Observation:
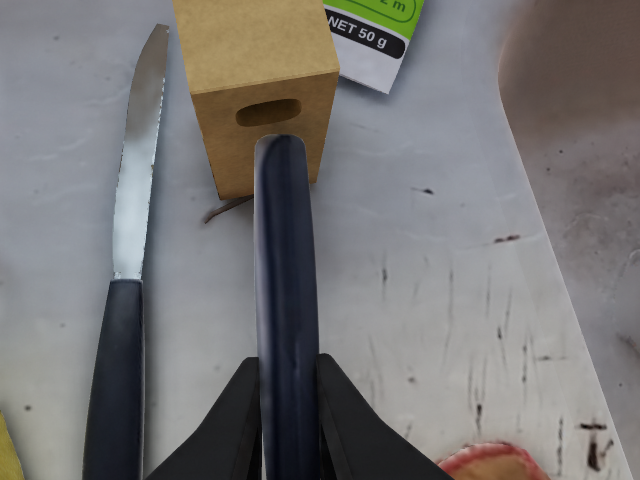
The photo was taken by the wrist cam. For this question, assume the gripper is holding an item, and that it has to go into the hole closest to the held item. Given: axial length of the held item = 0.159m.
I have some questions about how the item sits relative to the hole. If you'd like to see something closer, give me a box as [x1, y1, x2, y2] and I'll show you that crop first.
[190, 50, 510, 370]
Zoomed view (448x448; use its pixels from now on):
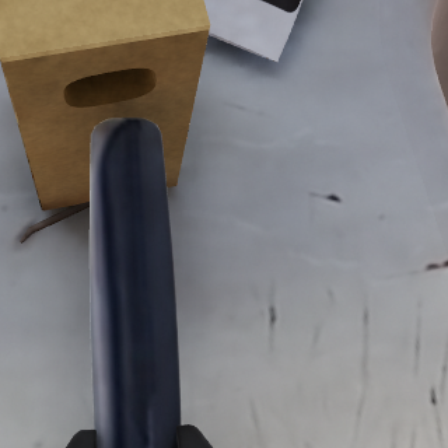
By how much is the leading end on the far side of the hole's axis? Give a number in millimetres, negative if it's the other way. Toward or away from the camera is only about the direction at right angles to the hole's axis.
5
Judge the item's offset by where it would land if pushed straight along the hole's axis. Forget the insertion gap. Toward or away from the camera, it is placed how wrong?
Too far away from the camera
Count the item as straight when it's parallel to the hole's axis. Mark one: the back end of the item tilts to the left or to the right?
left
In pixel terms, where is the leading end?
[125, 120]
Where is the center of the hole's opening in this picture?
[110, 88]
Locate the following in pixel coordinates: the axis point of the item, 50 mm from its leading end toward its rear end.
[136, 411]
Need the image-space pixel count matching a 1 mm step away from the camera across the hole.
2.8
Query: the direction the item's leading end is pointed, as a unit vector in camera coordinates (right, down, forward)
[-0.05, -0.97, 0.24]
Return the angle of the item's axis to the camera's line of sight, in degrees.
65°
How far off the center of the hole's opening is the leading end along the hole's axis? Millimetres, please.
4 mm
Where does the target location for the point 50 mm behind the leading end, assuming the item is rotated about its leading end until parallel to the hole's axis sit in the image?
[191, 403]
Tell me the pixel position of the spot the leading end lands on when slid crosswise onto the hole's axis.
[115, 110]
